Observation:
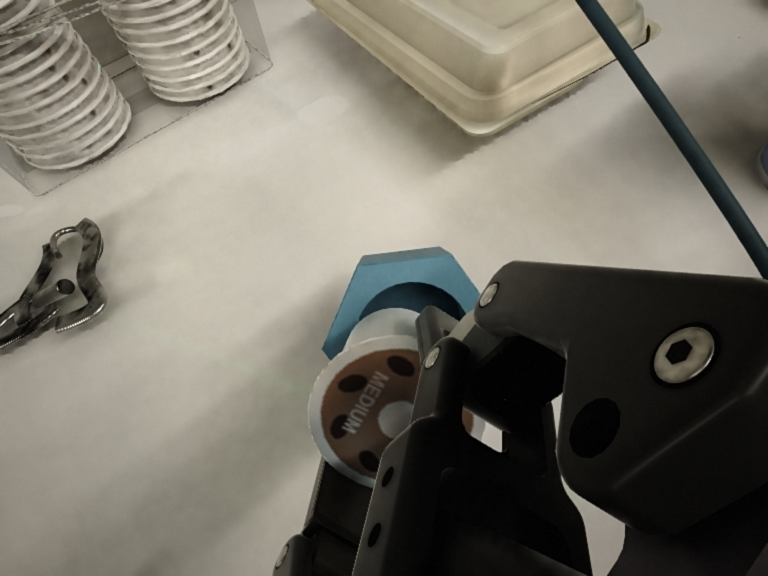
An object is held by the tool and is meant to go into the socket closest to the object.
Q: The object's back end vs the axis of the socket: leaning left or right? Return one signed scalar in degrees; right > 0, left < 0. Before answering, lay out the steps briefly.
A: Leading end at [395, 352]
30 mm back along its center line: [396, 393]
If it were straight, that would be at [397, 380]
The difference has a component of 2.4 px left
At about 3.17 px/mm, that's 2.4 / 3.17 = 0.8 mm
Its back end leans asin(0.8 / 30) = 2° that way, so its leading end points right
Final answer: -2
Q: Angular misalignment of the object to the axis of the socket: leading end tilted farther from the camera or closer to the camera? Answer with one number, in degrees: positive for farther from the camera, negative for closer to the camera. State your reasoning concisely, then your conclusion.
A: If it were straight, the object would be seen about 17° from end-on
It's seen about 25° from end-on
Its back end leans 25 - 17 = 8° farther from the camera, so its leading end points closer to the camera
Final answer: -8
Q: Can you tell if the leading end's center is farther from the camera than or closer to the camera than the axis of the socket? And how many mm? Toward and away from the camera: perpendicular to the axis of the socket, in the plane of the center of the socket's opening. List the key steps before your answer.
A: Leading end at [395, 352], socket at [413, 339]
Gap along the axis ≈ 3.8 mm
Pushed straight in, it lands at [395, 349]
Its miss has a component of 7.7 px farther from the camera
Scale that way ≈ 2.51 px/mm
Offset = 7.7 / 2.51 = 3.1 mm
Final answer: farther, 3.1 mm
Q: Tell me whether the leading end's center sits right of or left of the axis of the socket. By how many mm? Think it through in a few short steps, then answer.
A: Leading end at [395, 352], socket at [413, 339]
Gap along the axis ≈ 3.8 mm
Pushed straight in, it lands at [395, 349]
Its miss has a component of 19.3 px left
Scale that way ≈ 2.59 px/mm
Offset = 19.3 / 2.59 = 7.5 mm
Final answer: left, 7.5 mm
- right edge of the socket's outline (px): [471, 331]
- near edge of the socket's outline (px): [405, 282]
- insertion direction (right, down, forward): [0.01, -0.16, 0.99]
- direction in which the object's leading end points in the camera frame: [0.01, -0.30, 0.95]
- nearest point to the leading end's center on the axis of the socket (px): [413, 342]
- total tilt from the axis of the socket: 8 degrees
